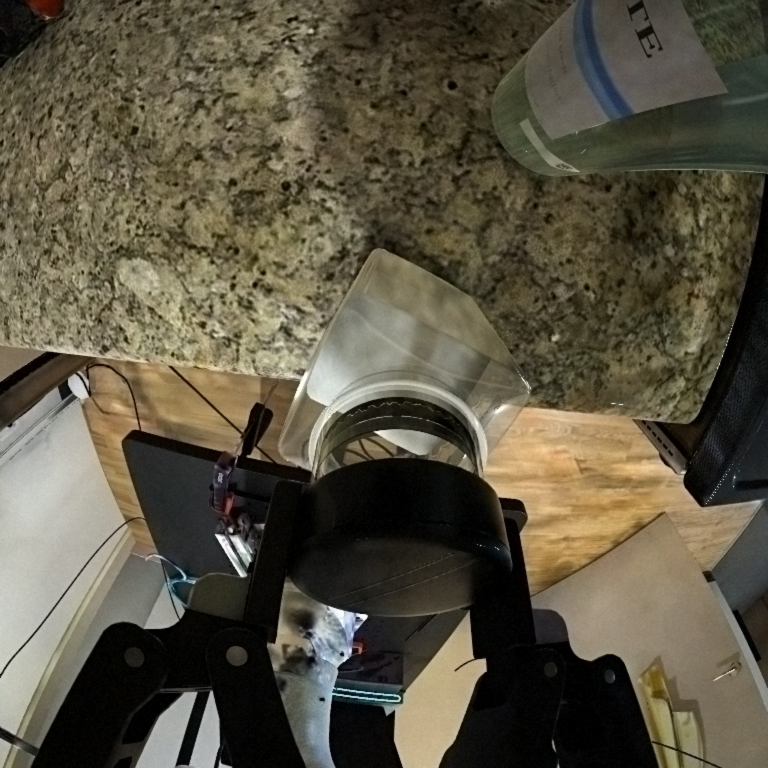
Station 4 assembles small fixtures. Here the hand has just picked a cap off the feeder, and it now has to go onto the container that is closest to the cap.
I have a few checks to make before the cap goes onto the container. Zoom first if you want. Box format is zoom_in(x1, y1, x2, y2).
zoom_in(240, 320, 590, 670)
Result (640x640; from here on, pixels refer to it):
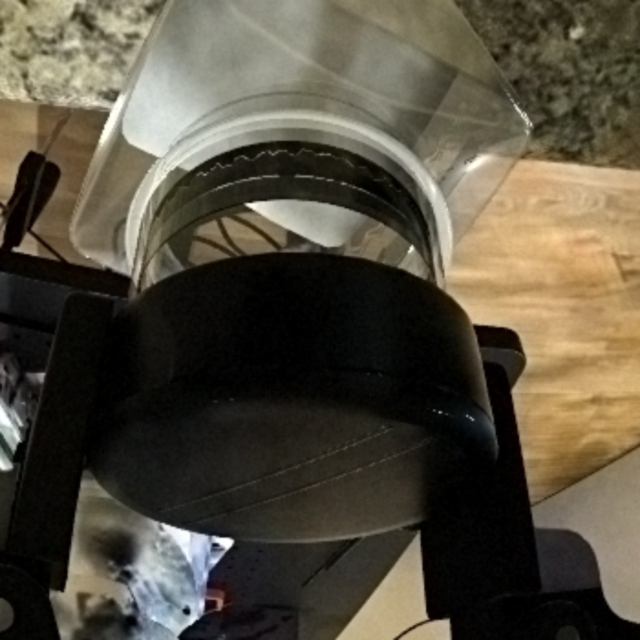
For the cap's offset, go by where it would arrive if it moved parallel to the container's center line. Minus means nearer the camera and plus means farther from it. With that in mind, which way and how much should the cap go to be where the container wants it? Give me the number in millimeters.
-4 mm
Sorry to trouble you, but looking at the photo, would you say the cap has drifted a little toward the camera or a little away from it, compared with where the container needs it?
away
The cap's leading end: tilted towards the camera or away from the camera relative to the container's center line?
towards
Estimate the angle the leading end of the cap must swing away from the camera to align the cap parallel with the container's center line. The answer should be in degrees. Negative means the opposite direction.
11
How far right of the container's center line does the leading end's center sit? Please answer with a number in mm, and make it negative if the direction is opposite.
1
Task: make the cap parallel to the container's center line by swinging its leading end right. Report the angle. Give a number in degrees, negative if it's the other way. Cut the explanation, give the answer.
1
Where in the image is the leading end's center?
[291, 368]
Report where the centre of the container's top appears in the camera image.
[287, 325]
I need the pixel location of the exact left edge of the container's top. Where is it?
[127, 319]
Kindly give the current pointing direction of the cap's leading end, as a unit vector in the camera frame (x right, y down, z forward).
[0.02, -0.61, 0.79]
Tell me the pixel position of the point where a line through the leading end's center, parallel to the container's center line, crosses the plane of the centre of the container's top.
[291, 343]
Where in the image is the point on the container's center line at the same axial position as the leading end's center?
[287, 350]
